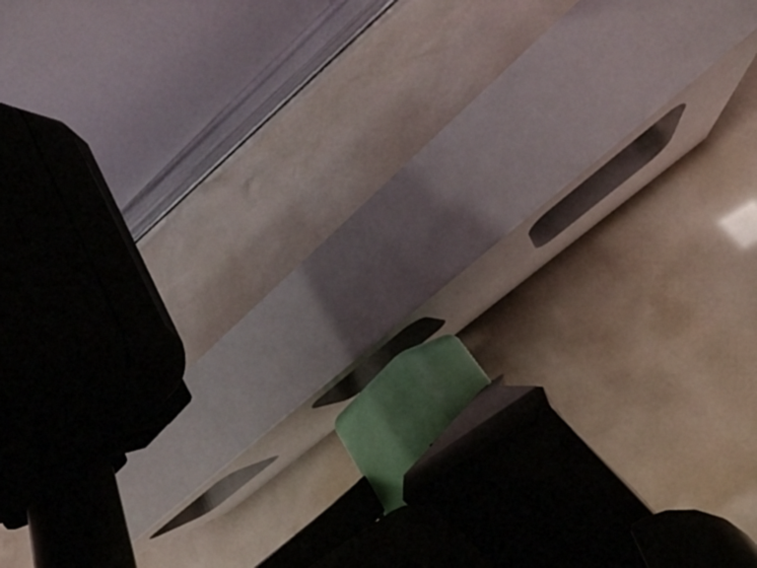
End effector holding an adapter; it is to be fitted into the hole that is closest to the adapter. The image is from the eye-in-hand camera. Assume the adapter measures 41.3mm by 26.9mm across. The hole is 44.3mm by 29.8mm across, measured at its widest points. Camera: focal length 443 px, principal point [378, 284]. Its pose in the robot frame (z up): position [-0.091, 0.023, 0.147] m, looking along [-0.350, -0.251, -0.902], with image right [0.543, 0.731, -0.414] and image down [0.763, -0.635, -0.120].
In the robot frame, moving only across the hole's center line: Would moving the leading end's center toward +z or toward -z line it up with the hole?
-z
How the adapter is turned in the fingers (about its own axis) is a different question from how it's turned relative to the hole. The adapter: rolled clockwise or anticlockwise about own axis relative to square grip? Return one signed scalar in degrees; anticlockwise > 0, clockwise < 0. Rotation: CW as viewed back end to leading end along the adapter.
20
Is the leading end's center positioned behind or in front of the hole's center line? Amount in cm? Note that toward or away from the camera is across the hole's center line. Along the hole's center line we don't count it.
in front, 0.57 cm
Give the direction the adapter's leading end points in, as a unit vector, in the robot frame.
[-1.00, 0.00, -0.01]
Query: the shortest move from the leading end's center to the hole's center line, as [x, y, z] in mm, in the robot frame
[0.0, -2.1, -5.3]
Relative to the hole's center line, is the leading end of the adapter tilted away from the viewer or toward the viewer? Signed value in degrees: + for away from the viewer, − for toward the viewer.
0
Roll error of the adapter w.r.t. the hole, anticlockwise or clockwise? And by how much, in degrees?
anticlockwise, 24°
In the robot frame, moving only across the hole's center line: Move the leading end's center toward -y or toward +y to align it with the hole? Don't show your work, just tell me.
-y
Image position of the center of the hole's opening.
[381, 363]
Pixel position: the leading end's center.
[389, 376]
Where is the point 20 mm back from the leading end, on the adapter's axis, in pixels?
[430, 438]
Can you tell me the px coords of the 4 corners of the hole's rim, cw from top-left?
[303, 411], [419, 315], [450, 320], [352, 399]
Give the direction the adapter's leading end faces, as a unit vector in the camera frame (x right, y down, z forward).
[-0.54, -0.76, 0.36]
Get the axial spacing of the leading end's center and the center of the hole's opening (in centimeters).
0.59 cm
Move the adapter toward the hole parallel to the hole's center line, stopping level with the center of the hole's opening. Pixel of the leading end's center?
[378, 359]
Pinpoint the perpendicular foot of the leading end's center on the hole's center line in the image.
[391, 379]
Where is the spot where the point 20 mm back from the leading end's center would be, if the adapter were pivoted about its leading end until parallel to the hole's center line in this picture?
[430, 438]
